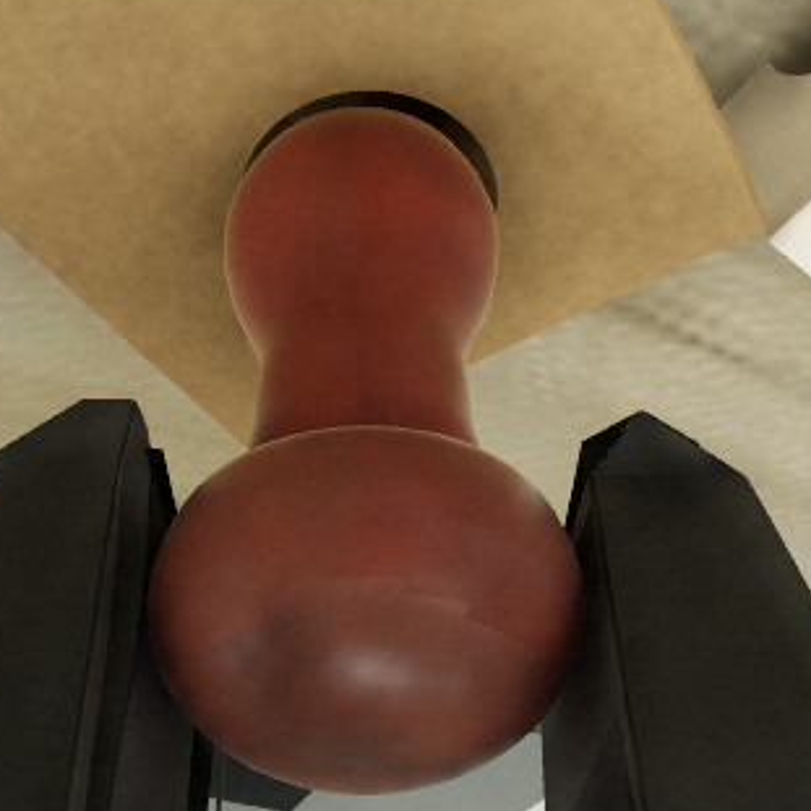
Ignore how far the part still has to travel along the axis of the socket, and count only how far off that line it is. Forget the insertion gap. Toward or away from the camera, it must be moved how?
Away from the camera
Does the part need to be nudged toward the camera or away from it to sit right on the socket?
Away from it
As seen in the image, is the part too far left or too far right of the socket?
Too far left
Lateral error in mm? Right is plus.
-0.8 mm
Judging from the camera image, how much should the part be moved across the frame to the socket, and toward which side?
0.8 mm toward the right
